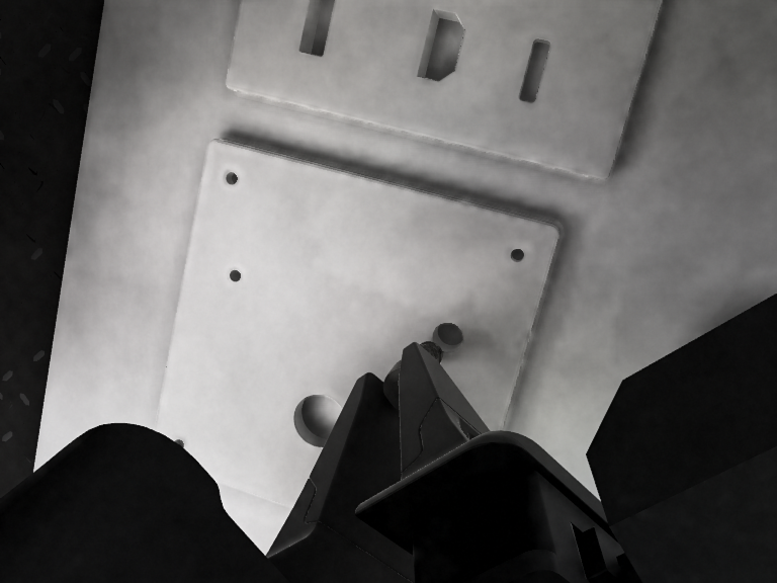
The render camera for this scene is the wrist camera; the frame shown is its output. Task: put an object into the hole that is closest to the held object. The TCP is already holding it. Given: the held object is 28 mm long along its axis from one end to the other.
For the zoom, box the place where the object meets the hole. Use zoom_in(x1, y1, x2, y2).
zoom_in(360, 280, 480, 400)
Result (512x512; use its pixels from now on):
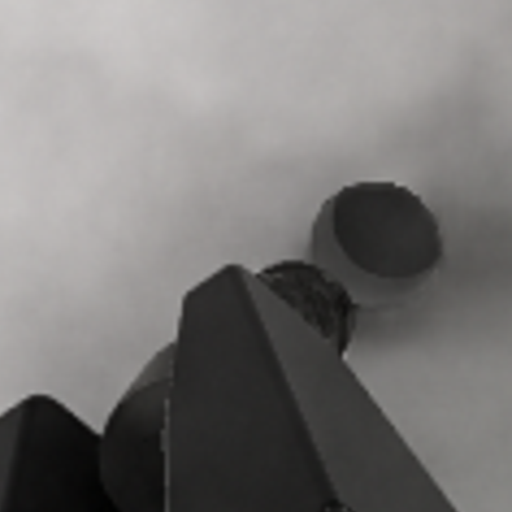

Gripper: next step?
Tilt the object's rear end 2.9° right and 6.5° up in the image, pivoting on its leading end. Shift the object 5 mm right and 5 mm up in the image. Then guide it straight in.
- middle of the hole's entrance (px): [375, 244]
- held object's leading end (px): [298, 314]
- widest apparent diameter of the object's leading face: 119 px
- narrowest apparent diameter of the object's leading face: 107 px
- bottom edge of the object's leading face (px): [299, 369]
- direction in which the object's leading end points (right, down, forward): [0.27, -0.26, 0.93]

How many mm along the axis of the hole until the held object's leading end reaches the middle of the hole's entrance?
Can't tell exactly from nearly end-on: roughly 0 to 6 mm. A side view would settle it.
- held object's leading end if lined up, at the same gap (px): [371, 251]
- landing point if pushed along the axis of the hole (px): [303, 306]
